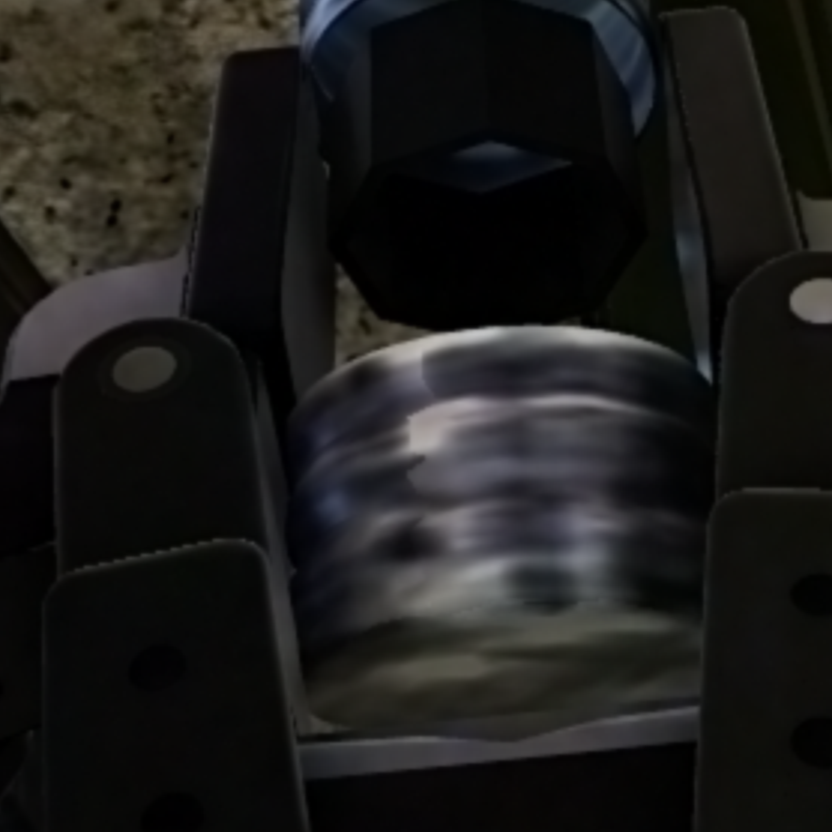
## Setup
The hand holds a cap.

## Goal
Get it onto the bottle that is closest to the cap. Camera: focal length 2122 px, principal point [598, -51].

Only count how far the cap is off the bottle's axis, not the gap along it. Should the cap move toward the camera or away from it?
away
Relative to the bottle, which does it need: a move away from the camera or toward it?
away
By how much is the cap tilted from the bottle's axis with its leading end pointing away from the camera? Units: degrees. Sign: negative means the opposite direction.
-15.0
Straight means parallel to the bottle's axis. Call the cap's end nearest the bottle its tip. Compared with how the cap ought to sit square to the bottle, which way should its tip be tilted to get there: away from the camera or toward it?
Away from the camera
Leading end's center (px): [502, 413]
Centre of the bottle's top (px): [489, 239]
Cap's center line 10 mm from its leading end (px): [511, 556]
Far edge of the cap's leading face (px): [507, 489]
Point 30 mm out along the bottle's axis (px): [512, 586]
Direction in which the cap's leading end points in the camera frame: [-0.08, -0.82, 0.56]
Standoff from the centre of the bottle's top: 18 mm
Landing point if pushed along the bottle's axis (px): [489, 217]
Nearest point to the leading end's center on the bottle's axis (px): [502, 435]
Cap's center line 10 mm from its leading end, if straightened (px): [510, 538]
